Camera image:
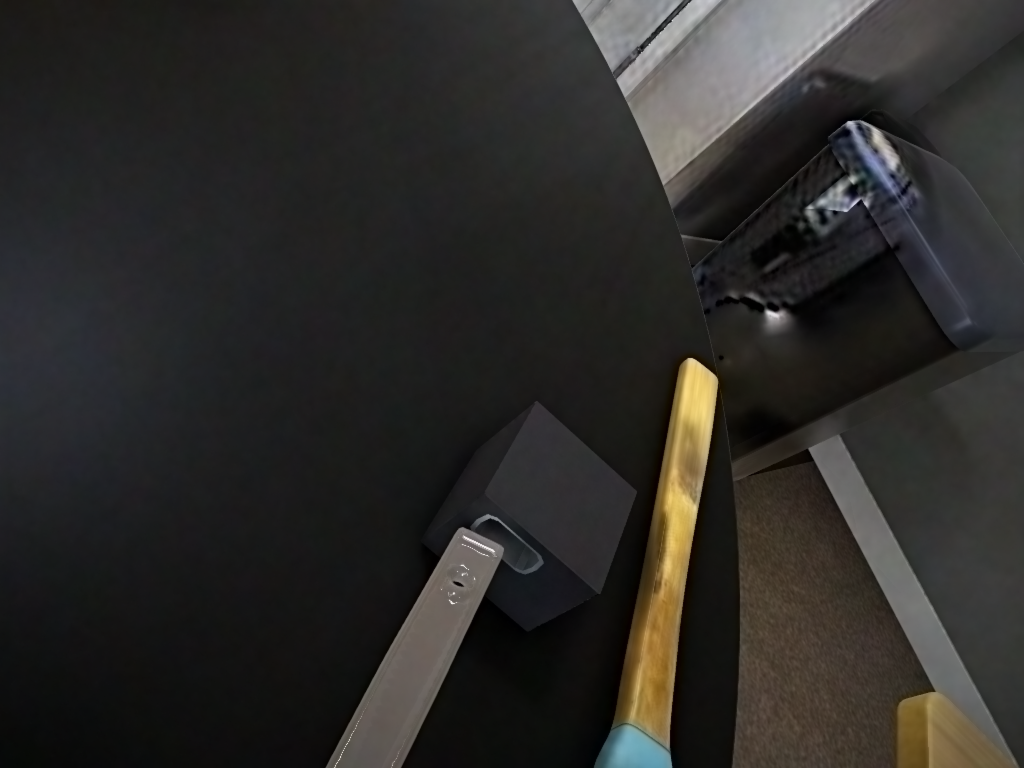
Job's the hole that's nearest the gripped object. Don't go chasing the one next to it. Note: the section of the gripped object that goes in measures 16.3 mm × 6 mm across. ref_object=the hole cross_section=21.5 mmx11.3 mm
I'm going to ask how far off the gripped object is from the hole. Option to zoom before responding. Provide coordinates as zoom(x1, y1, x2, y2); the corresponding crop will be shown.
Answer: zoom(360, 460, 600, 700)
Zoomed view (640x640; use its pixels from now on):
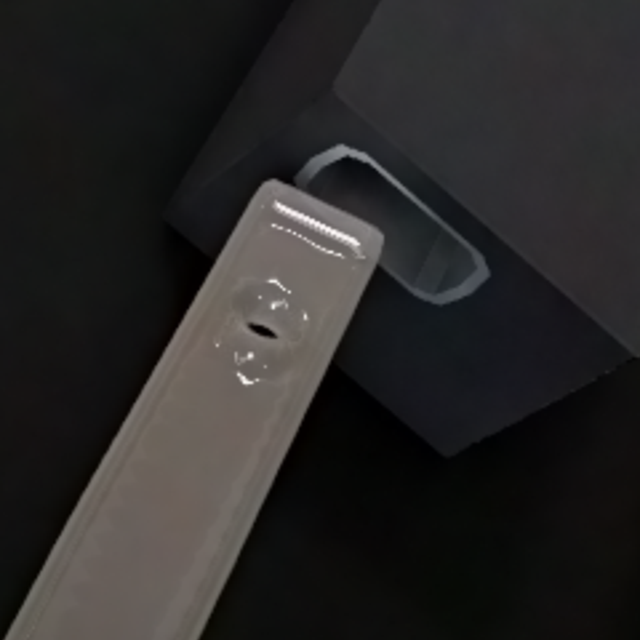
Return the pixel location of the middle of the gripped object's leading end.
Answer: (323, 213)
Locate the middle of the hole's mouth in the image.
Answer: (391, 226)
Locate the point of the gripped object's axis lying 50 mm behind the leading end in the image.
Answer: (148, 538)
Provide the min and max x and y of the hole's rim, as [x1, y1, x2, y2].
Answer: [308, 157, 475, 293]
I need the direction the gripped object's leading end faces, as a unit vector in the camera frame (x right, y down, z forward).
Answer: [0.30, -0.46, 0.83]
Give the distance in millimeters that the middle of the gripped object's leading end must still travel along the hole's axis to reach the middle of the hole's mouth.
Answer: 3.1 mm
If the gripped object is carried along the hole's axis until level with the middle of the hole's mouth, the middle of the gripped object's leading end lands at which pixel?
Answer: (333, 195)
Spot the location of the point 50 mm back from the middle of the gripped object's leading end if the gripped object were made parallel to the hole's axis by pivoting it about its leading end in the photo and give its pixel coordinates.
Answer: (129, 571)
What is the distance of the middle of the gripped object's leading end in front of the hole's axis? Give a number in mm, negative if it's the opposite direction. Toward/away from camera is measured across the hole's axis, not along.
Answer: 0.1
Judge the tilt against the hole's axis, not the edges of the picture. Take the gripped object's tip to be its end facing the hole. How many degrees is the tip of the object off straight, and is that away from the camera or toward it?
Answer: 7°, away from the camera
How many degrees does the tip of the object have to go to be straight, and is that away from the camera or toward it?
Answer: 7°, toward the camera
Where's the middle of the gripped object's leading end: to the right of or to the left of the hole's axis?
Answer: Left
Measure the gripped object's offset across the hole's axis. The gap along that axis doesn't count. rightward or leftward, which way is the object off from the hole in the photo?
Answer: leftward
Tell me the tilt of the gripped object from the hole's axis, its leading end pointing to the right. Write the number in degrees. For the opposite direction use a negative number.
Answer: 0
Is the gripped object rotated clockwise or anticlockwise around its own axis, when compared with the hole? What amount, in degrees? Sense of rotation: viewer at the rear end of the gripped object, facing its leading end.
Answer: Anticlockwise, 22 degrees
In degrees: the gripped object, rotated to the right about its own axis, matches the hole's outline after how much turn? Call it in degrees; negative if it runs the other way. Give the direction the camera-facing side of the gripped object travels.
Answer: 22
